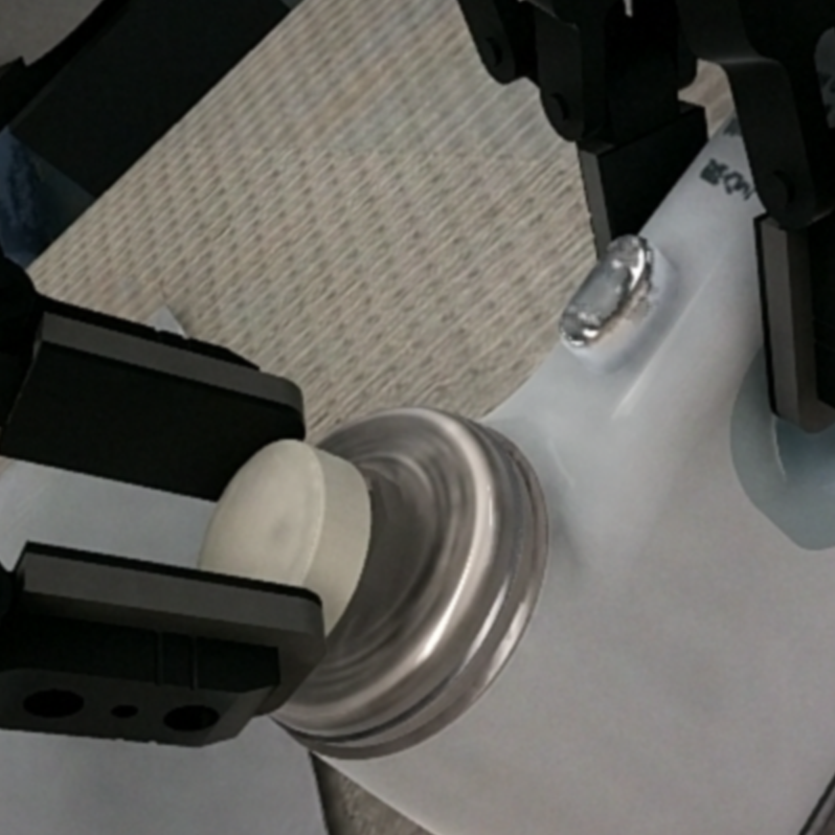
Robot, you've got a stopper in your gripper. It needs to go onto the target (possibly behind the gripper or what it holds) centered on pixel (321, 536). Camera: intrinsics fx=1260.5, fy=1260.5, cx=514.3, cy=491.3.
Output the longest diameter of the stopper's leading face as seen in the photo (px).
217 px
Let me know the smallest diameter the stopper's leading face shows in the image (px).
111 px
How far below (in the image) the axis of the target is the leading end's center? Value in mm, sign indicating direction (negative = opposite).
4.1
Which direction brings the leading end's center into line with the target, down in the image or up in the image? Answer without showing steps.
Up
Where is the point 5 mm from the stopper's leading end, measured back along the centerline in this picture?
(273, 548)
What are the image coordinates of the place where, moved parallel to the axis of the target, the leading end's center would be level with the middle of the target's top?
(322, 571)
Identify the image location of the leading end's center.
(302, 559)
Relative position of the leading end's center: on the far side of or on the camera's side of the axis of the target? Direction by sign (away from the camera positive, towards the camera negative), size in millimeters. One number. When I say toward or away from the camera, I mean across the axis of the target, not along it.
-4.3
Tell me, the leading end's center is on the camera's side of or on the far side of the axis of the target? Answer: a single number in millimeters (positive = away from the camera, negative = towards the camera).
-4.3
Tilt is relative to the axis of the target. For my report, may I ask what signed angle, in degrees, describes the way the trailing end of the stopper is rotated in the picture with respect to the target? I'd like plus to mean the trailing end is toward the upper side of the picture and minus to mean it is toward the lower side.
-9°
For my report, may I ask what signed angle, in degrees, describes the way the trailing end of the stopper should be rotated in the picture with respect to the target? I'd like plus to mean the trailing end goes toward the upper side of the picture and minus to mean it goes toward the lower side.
+9°
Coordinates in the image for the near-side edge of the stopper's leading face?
(353, 593)
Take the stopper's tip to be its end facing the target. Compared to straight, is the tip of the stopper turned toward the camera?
Yes
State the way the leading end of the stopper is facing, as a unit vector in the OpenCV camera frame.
[0.71, 0.32, 0.62]
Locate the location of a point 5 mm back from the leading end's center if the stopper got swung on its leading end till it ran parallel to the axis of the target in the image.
(278, 545)
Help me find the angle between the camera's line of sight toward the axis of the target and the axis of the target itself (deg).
51°
